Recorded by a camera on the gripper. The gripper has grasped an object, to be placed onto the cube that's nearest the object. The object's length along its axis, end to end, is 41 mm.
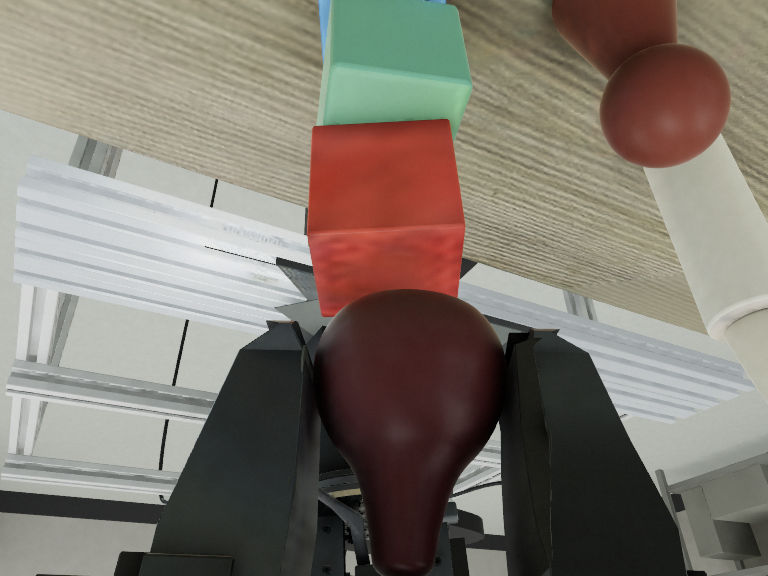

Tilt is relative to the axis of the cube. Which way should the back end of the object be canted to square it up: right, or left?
It should be canted right.

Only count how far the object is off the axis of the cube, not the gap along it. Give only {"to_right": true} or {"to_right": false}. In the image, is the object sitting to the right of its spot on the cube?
{"to_right": true}

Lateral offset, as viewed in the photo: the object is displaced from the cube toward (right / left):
Right

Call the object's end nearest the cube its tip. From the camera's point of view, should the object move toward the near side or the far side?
Toward the far side.

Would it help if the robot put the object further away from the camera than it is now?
Yes

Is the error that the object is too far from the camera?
No
